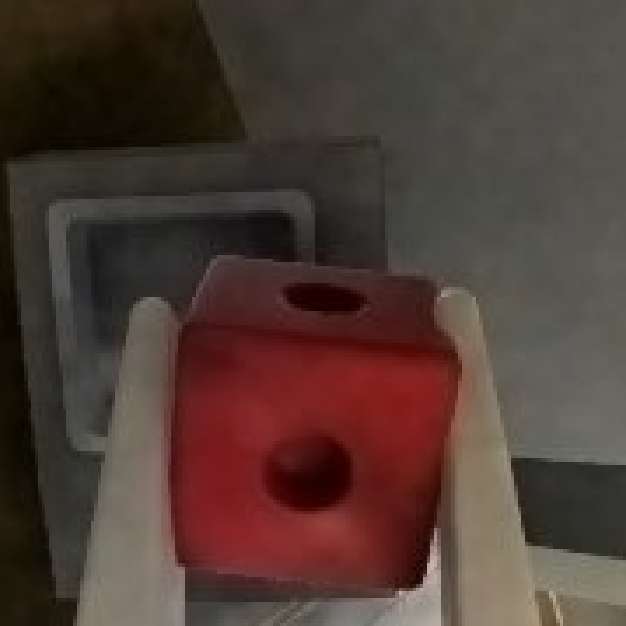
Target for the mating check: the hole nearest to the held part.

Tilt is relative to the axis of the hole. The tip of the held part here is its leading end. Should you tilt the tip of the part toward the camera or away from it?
away
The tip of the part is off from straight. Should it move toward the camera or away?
away
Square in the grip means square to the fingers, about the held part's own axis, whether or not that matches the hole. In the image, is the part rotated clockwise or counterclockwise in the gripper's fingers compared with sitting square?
clockwise
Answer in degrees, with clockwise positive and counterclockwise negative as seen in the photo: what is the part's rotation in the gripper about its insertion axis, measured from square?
+8.5°
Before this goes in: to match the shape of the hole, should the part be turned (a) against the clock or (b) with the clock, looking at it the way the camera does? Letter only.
a
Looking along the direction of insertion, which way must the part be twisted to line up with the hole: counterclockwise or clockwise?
counterclockwise
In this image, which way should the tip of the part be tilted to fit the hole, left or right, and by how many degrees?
Right, 1.7 degrees
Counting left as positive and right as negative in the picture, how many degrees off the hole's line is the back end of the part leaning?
-1.7°
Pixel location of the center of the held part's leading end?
[314, 369]
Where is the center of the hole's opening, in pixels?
[185, 327]
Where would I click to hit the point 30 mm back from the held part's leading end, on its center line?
[307, 457]
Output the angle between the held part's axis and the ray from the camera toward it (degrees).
22.0°
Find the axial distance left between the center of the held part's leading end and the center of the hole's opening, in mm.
14.6 mm
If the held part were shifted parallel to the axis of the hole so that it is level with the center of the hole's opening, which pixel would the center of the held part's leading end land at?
[316, 344]
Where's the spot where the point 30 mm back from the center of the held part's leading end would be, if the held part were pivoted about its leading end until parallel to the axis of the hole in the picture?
[307, 437]
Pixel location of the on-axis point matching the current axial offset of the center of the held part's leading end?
[171, 350]
